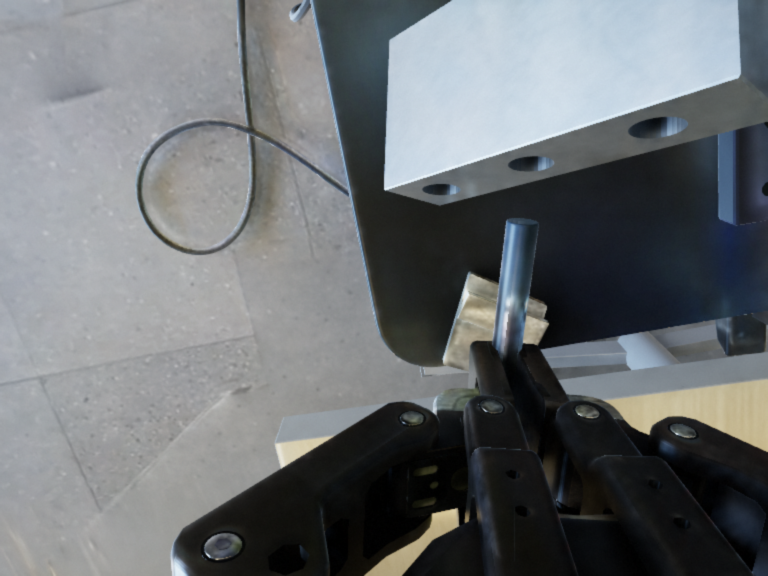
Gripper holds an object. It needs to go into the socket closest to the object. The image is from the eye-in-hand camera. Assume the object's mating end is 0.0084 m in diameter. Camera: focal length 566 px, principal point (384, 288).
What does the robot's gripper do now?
Tilt the object's rear end 6.7° right and 25.8° toward the camera, pivoting on its leading end. Move the object 2.0 mm right and 1.8 mm away from the camera. Then guide it straight in.
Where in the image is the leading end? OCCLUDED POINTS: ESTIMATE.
(522, 221)
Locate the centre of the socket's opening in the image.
(530, 164)
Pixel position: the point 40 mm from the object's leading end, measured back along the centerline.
(505, 358)
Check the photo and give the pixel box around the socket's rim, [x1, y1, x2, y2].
[508, 156, 554, 171]
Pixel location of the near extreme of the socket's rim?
(531, 156)
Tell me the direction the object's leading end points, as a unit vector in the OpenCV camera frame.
[0.04, -0.94, -0.34]
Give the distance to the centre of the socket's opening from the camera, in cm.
16.0 cm
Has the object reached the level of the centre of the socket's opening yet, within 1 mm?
no
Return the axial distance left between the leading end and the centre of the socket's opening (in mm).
16.0 mm
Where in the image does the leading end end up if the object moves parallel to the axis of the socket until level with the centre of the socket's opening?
(523, 162)
